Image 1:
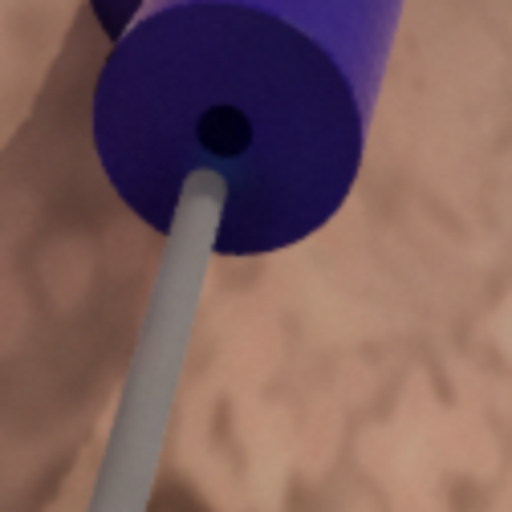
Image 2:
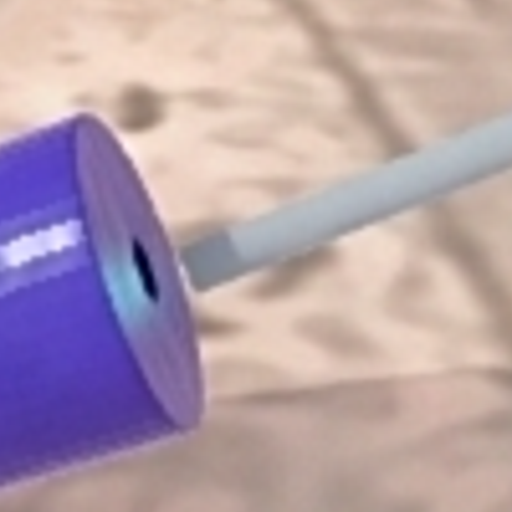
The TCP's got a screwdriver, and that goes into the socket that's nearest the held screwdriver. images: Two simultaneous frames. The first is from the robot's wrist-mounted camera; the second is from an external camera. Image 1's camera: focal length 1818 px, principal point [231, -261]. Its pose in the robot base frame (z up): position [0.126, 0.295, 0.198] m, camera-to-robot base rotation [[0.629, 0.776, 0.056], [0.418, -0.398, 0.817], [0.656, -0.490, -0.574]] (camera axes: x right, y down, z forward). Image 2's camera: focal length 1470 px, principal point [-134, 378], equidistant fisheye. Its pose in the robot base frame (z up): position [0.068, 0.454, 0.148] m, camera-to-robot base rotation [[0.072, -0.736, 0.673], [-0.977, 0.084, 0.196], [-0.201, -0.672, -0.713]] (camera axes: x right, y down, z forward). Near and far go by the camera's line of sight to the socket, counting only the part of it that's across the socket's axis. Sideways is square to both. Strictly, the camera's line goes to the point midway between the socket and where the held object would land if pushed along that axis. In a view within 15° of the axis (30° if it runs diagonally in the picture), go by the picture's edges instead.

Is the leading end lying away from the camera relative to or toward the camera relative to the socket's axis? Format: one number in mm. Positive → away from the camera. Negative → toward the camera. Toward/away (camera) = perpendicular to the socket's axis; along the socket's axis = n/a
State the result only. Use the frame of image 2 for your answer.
6
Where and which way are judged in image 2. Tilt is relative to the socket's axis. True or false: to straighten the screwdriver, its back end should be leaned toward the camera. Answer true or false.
true
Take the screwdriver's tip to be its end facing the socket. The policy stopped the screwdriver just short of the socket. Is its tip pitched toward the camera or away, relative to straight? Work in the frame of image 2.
Its tip is pitched toward the camera.
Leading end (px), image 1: [205, 187]
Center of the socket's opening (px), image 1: [224, 131]
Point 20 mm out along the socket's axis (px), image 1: [189, 209]
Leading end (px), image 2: [187, 271]
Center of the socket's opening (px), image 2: [144, 270]
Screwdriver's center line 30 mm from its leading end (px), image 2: [459, 161]
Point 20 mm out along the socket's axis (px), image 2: [336, 205]
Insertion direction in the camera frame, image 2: [-0.86, 0.29, 0.41]
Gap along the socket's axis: 3 mm
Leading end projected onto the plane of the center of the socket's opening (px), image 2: [162, 280]
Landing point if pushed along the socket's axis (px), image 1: [210, 176]
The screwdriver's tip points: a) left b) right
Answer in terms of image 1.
a
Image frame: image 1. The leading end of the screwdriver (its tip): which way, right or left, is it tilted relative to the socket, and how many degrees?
Left, 4.8°
